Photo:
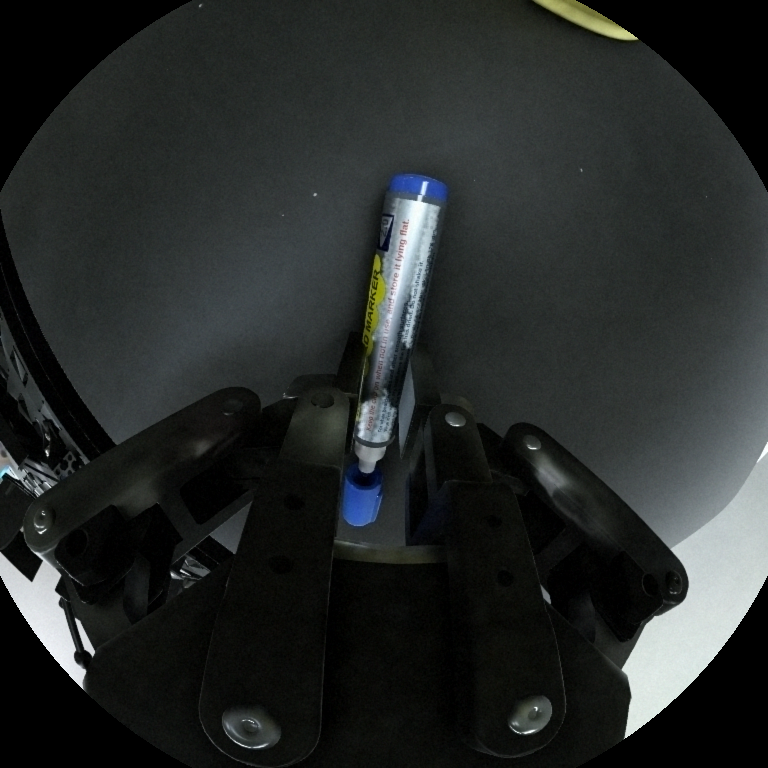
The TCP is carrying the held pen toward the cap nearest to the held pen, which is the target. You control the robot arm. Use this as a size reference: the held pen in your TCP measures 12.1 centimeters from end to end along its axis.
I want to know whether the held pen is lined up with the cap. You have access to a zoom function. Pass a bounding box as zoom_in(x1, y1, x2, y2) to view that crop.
zoom_in(310, 420, 410, 520)
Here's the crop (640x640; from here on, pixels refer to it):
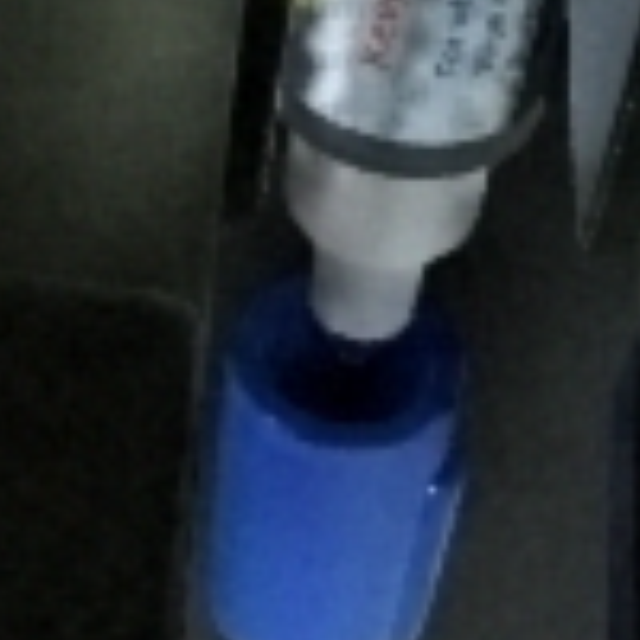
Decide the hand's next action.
It's lined up and straight, so push it straight in.
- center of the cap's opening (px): (347, 354)
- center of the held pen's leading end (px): (351, 357)
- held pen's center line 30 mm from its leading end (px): (407, 50)
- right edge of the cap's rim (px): (436, 368)
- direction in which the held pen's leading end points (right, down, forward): [-0.16, 0.83, 0.53]
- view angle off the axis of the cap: 41°
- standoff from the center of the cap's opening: 2 mm
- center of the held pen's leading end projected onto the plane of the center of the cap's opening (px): (348, 374)
